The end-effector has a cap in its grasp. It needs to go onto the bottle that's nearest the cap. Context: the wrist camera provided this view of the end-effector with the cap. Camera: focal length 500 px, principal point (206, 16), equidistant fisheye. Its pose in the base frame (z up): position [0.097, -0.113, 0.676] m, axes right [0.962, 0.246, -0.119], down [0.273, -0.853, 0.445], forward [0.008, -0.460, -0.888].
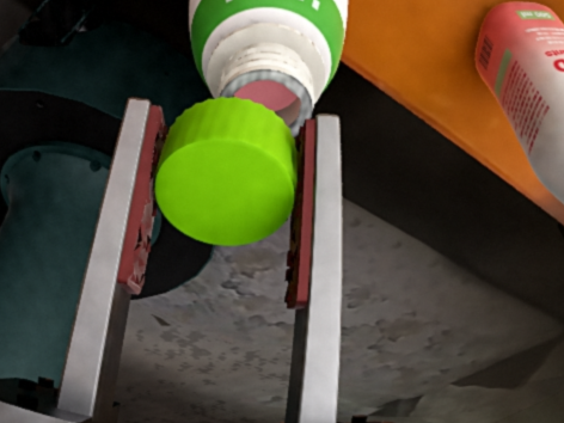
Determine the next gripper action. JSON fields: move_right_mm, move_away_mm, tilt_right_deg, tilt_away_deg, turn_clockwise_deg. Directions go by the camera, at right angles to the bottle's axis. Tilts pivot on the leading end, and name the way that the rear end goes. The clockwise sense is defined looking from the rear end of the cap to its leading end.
{"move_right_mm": 7.7, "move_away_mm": -1.4, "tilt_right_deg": 1, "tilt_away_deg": 8, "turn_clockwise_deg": 0}
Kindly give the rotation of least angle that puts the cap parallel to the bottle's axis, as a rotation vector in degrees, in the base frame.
[7, 2, 0]
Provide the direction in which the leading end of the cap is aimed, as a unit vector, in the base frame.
[0.04, -0.13, -0.99]
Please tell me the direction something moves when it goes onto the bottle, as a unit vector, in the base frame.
[0.00, 0.00, -1.00]
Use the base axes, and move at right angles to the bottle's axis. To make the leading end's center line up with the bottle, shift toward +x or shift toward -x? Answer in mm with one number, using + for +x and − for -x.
7
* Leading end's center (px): (230, 154)
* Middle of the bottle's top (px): (264, 109)
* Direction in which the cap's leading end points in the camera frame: [0.13, -0.32, 0.94]
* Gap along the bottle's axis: 17 mm
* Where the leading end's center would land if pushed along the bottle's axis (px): (235, 111)
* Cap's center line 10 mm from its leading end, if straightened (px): (226, 184)
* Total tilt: 8 degrees
